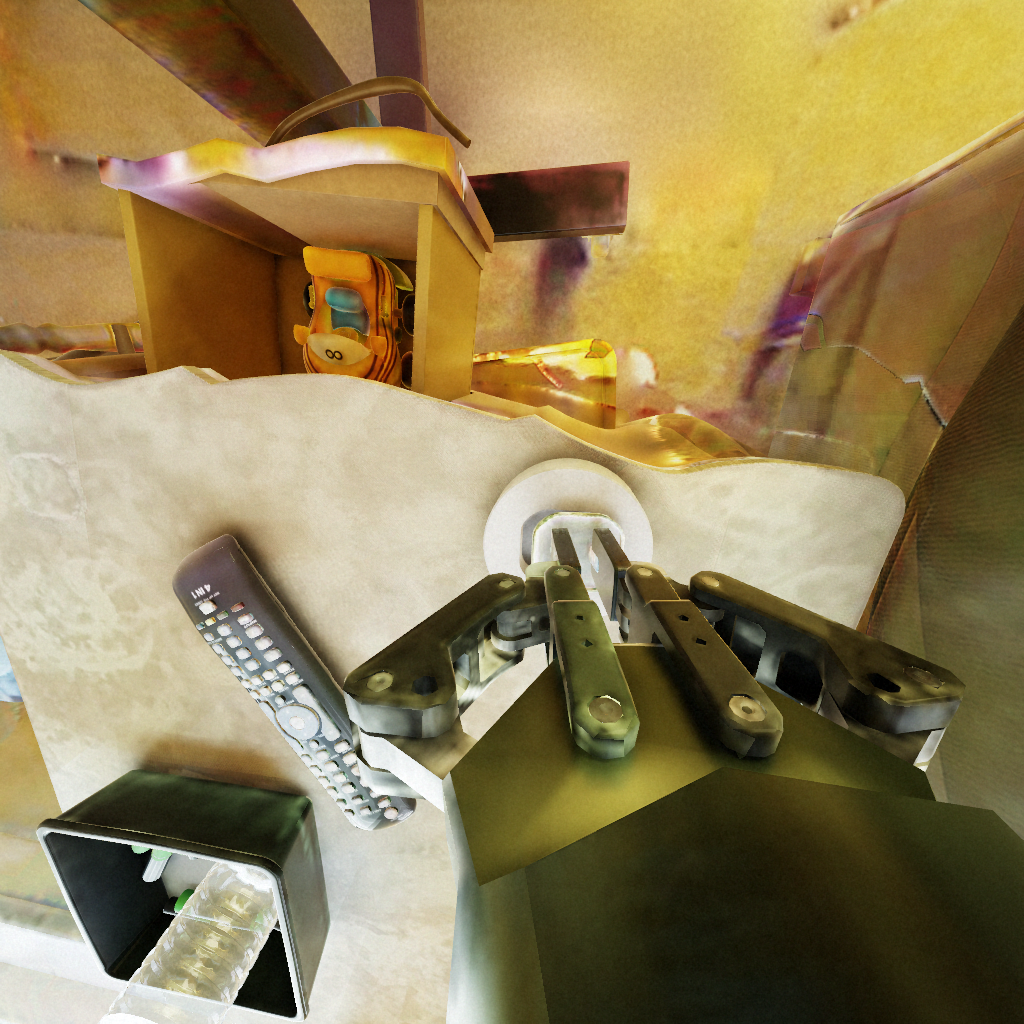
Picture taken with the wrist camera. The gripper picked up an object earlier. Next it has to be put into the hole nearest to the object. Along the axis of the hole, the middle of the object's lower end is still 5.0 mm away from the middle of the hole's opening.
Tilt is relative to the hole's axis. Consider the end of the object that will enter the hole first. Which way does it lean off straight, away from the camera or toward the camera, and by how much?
Away from the camera, 5°
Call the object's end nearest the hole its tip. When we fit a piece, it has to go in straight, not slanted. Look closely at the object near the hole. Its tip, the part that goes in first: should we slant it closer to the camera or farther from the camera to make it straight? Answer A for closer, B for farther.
A
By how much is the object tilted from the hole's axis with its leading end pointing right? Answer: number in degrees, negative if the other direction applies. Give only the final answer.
-8
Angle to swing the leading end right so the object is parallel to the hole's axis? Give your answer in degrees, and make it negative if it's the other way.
8
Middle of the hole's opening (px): x=565, y=550
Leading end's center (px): x=576, y=551
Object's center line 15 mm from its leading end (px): x=582, y=563
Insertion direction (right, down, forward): [0.13, -0.30, 0.94]
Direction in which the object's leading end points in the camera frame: [-0.01, -0.22, 0.98]
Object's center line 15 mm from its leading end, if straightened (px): x=577, y=566
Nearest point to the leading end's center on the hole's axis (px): x=565, y=554
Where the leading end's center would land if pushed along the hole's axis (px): x=576, y=547
